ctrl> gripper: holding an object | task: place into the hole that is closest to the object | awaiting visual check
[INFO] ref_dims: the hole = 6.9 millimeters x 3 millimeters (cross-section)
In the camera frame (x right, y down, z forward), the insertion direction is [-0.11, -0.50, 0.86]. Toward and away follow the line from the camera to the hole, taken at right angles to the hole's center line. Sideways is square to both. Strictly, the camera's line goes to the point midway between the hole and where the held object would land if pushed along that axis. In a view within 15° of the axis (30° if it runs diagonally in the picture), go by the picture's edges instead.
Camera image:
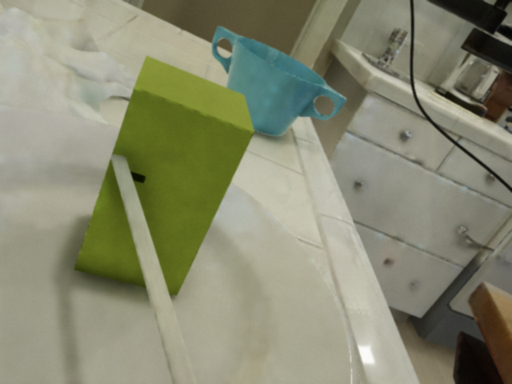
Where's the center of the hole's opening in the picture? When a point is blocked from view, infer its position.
(135, 176)

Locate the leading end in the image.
(117, 156)

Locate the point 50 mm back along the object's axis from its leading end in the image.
(147, 262)

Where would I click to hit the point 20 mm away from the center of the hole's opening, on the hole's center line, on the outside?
(127, 207)

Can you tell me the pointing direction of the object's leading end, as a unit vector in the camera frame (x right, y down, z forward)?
[-0.37, -0.59, 0.72]

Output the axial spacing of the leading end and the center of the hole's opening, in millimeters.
1 mm

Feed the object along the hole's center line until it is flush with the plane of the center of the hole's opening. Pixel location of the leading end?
(118, 154)

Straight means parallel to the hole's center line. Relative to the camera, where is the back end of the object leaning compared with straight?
Away from the camera

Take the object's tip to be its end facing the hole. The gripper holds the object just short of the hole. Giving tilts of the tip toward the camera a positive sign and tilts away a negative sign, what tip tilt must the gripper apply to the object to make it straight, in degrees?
-2.5°

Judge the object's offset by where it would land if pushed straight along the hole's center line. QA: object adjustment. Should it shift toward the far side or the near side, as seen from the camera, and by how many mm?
Far side, 6 mm

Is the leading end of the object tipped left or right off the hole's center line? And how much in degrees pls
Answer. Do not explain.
Left, 17.5 degrees
